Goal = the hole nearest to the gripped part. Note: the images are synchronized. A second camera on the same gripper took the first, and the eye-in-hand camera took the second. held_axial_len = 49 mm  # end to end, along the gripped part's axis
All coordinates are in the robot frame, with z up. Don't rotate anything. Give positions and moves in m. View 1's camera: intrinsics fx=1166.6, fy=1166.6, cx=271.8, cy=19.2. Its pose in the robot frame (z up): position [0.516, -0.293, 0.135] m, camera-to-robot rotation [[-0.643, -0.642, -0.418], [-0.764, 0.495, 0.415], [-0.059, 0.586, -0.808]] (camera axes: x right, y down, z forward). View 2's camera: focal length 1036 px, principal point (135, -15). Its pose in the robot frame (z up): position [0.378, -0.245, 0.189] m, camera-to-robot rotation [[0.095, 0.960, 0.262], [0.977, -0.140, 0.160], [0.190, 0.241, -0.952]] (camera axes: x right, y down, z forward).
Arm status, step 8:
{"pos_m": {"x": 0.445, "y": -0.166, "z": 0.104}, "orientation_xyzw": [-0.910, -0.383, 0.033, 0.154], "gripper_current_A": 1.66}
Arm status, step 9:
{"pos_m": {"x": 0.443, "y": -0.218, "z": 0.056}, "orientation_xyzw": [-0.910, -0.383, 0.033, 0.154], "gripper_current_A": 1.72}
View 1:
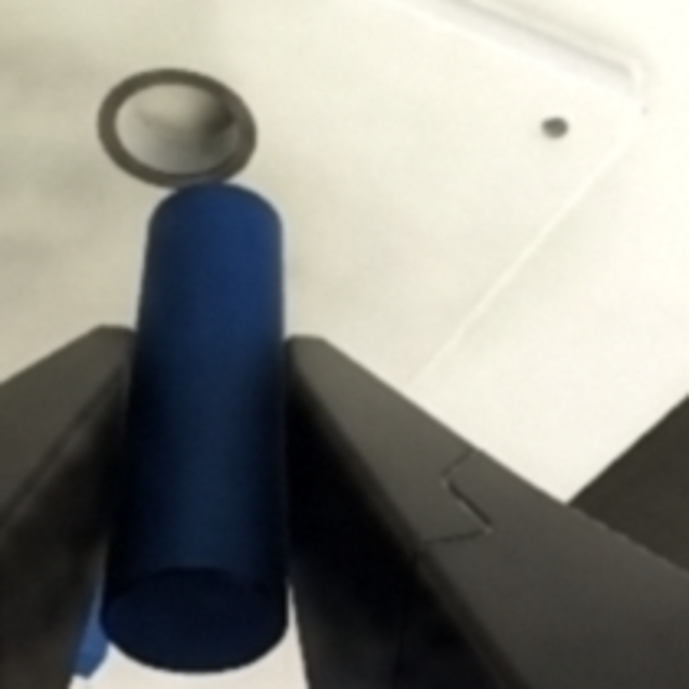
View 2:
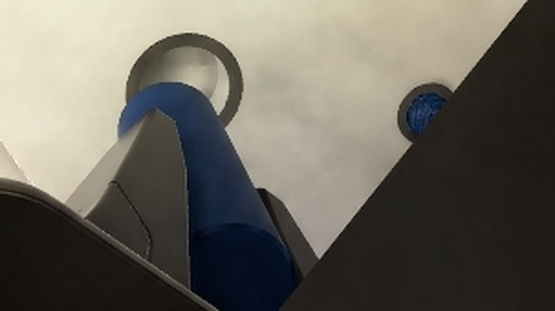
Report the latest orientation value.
[-0.910, -0.383, 0.033, 0.154]
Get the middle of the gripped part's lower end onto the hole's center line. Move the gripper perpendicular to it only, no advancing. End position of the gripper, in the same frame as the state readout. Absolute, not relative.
{"x": 0.445, "y": -0.210, "z": 0.056}
